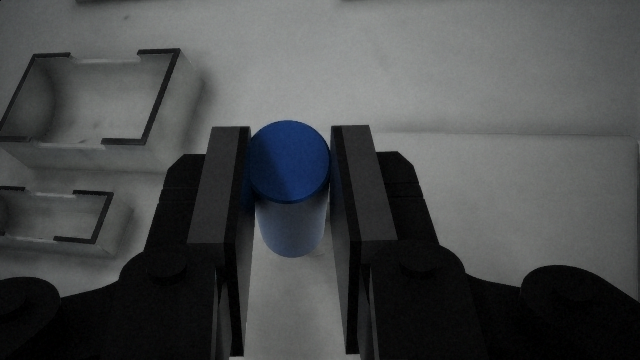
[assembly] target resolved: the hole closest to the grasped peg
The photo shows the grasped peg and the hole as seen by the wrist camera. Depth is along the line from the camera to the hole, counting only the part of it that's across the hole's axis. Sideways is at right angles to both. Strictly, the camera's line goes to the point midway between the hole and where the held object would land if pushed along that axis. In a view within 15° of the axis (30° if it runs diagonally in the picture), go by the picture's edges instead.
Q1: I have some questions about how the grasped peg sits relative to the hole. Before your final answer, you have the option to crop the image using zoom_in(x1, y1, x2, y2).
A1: zoom_in(90, 60, 390, 360)
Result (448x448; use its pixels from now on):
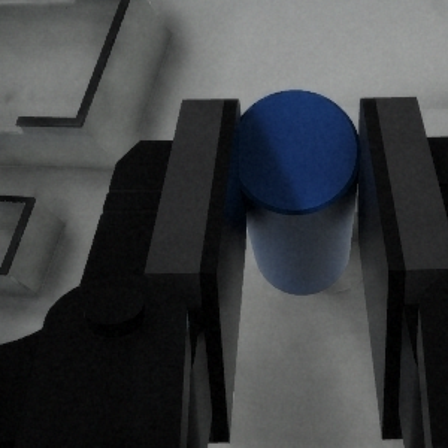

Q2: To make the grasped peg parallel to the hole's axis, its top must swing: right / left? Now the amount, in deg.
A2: left, 8.6 deg

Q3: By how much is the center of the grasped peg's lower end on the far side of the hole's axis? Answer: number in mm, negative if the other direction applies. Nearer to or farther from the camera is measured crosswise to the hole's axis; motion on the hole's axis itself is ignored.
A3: -7.6

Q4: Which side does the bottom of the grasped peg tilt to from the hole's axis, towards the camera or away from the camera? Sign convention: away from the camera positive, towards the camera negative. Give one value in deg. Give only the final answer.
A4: 21.8

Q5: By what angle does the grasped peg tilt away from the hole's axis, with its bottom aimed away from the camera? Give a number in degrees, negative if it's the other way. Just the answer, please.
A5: 21.8

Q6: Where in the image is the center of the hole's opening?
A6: (335, 249)

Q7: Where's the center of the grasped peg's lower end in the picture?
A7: (302, 248)

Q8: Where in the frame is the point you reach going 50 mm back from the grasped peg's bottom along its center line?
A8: (297, 151)

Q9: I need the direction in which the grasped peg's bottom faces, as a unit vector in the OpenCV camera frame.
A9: [-0.03, 0.30, 0.95]

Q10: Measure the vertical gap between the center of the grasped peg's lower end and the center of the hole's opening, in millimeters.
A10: 19.1 mm

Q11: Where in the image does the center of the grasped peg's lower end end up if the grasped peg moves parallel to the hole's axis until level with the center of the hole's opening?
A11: (338, 292)

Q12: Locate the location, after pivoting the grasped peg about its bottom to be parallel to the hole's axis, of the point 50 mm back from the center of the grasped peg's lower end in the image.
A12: (165, 83)

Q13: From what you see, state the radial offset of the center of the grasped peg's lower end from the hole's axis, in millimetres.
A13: 8.8 mm
